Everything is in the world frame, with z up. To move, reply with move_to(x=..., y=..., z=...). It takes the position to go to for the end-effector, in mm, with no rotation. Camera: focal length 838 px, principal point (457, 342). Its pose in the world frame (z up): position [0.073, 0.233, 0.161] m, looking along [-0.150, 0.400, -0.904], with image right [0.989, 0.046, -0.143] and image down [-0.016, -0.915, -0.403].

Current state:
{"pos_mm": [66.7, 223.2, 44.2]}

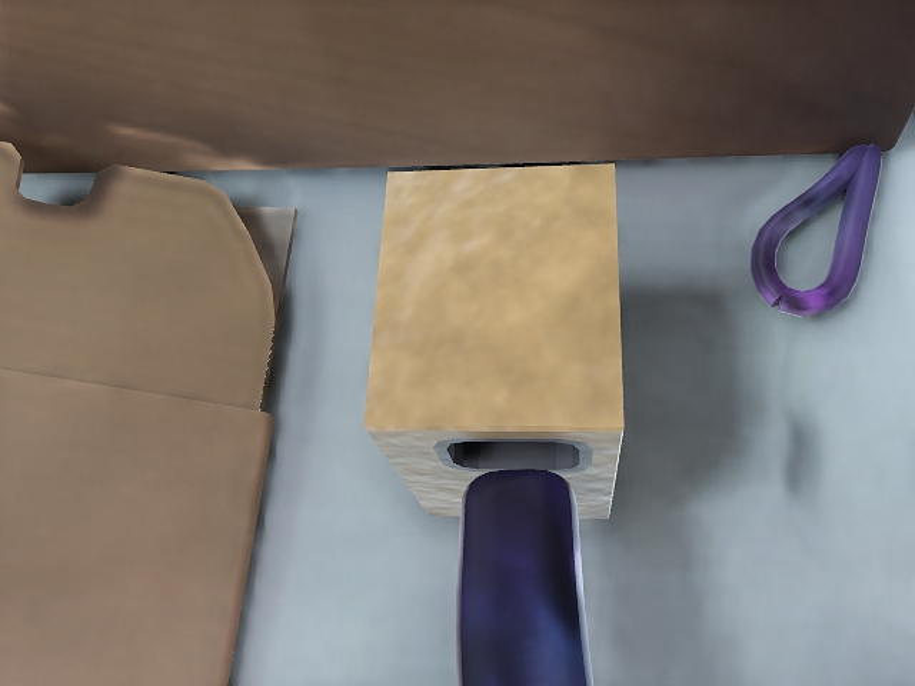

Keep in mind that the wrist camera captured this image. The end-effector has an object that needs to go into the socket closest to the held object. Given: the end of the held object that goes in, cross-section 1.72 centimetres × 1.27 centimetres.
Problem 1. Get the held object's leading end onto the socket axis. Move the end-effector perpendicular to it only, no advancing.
move_to(x=66.4, y=223.2, z=47.5)
